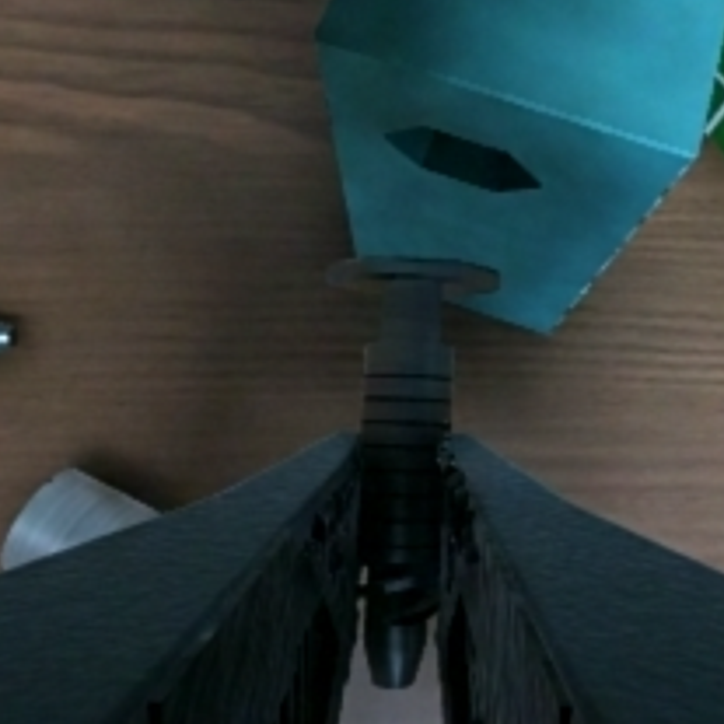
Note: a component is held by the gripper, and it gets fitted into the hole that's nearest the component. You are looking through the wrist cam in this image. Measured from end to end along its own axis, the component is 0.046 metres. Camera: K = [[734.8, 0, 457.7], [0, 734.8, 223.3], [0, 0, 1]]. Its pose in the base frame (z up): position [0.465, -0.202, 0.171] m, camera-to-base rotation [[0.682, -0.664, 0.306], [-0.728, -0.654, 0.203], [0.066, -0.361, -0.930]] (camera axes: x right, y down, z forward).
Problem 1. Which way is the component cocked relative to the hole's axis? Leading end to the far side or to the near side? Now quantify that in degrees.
5° to the near side
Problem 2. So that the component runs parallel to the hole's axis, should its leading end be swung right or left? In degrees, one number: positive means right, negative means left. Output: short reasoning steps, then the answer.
Leading end at [414, 265]
30 mm back along its center line: [401, 523]
If it were straight, that would be at [325, 511]
The difference has a component of 76.4 px right
At about 8.92 px/mm, that's 76.4 / 8.92 = 8.6 mm
Its tail end leans asin(8.6 / 30) = 17° that way, so its leading end points left
Answer: 17
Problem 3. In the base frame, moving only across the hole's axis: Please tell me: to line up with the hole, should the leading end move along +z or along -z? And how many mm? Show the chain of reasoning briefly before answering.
Move right ≈ 1.2 mm, along [0.43, -0.90, -0.09]
Move to the far side ≈ 8.0 mm, along [-0.04, 0.08, -1.00]
z: 1.2 × -0.09 + 8.0 × -1.0 = -8.1 mm
Answer: 8.1 mm -z
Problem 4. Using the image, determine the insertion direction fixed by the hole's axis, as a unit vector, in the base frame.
[0.90, 0.43, 0.00]
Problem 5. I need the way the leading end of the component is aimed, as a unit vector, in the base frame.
[0.75, 0.66, 0.10]
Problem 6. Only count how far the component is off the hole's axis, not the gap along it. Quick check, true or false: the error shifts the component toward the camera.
True
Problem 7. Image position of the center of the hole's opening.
[462, 161]
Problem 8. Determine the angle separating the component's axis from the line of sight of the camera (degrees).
78
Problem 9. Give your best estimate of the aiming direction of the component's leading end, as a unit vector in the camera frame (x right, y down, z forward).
[0.03, -0.96, 0.27]
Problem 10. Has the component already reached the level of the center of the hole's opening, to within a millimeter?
no
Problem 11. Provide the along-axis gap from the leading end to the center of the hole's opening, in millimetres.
19.8
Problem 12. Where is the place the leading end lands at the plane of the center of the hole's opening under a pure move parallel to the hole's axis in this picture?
[462, 133]
